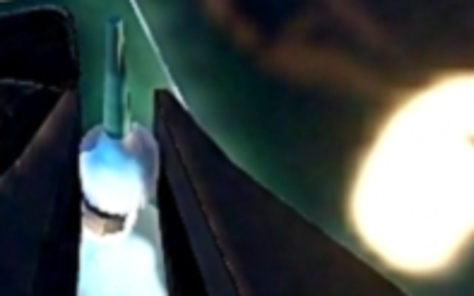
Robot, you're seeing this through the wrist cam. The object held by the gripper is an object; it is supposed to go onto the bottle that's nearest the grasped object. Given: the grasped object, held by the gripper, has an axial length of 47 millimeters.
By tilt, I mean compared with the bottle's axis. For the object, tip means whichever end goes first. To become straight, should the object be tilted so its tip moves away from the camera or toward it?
It should be tilted so its tip moves toward the camera.
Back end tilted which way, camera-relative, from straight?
Toward the camera.
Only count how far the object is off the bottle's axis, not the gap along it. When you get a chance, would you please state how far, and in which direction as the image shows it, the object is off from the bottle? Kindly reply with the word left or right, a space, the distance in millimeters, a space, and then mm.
right 1.7 mm
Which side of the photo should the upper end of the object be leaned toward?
The right.
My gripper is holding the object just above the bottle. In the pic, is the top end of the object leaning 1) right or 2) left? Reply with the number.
2
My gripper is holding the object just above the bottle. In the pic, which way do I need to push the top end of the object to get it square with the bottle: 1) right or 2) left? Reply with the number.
1
